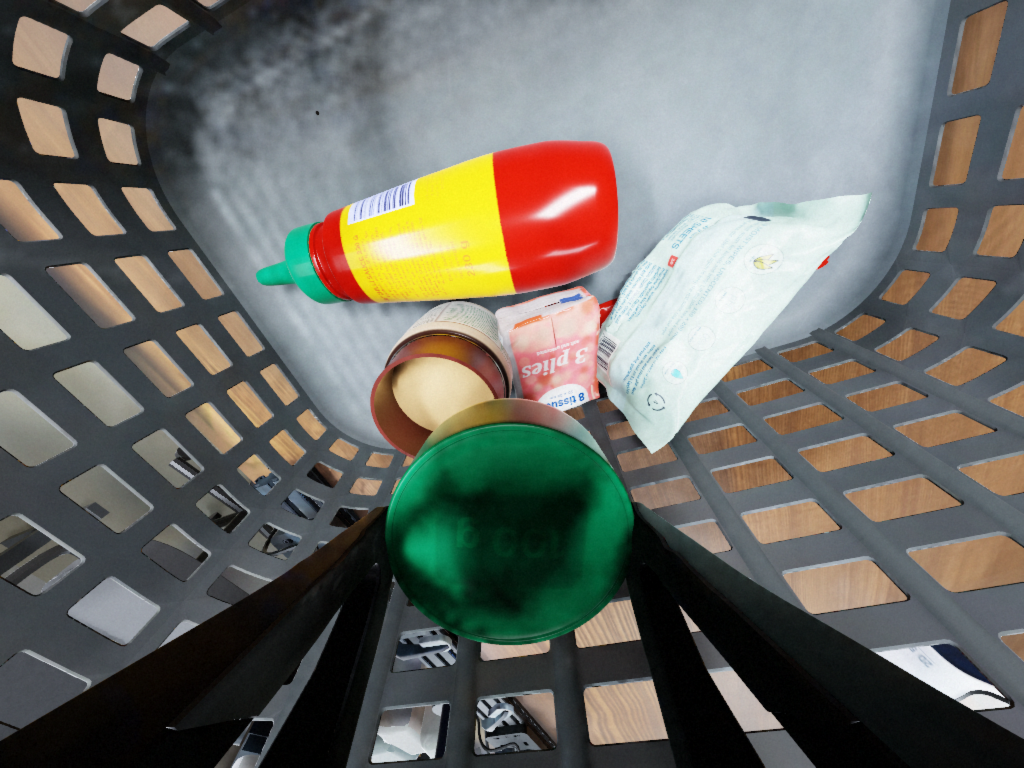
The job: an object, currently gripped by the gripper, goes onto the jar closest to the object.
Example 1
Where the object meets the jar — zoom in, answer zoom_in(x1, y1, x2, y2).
zoom_in(290, 230, 790, 730)
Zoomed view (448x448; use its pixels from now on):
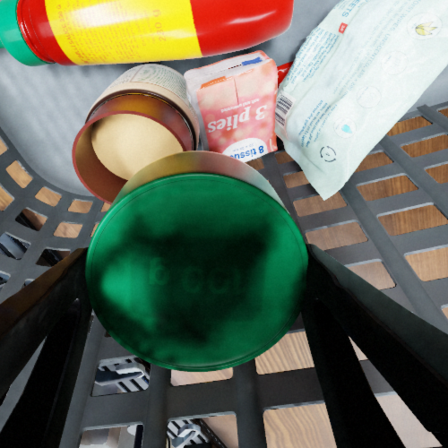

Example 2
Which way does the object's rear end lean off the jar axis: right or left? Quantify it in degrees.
Left, 2°

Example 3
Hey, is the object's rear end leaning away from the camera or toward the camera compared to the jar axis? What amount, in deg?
Toward, 16°

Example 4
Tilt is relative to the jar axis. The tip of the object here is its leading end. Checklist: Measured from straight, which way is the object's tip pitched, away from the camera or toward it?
The tip is pitched 16° away from the camera.
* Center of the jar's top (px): (131, 165)
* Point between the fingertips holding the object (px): (197, 260)
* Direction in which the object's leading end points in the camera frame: [0.00, -0.20, 0.98]
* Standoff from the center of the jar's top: 43.1 mm
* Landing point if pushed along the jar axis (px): (199, 172)
